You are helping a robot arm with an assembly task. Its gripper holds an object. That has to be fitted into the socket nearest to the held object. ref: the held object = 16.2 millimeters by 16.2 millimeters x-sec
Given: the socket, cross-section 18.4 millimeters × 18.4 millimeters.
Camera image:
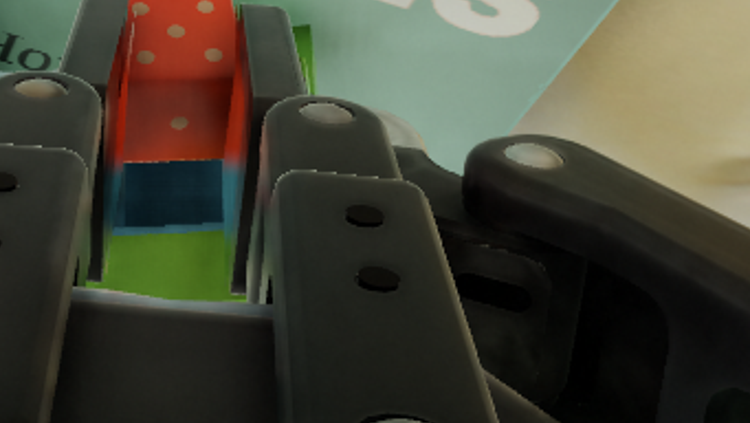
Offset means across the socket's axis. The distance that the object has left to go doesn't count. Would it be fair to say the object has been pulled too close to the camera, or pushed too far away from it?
pushed

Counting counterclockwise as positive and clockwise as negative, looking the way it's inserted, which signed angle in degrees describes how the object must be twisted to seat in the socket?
-7°

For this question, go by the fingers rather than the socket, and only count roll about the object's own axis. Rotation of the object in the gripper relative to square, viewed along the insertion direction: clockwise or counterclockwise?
Counterclockwise

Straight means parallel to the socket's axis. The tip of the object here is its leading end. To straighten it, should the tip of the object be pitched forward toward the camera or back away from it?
The tip should be pitched back away from the camera.

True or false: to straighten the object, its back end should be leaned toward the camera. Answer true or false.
true

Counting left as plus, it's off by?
-0.9 mm

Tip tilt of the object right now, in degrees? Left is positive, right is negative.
+16°

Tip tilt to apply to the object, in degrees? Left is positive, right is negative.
-16°

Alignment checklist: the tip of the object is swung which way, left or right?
left
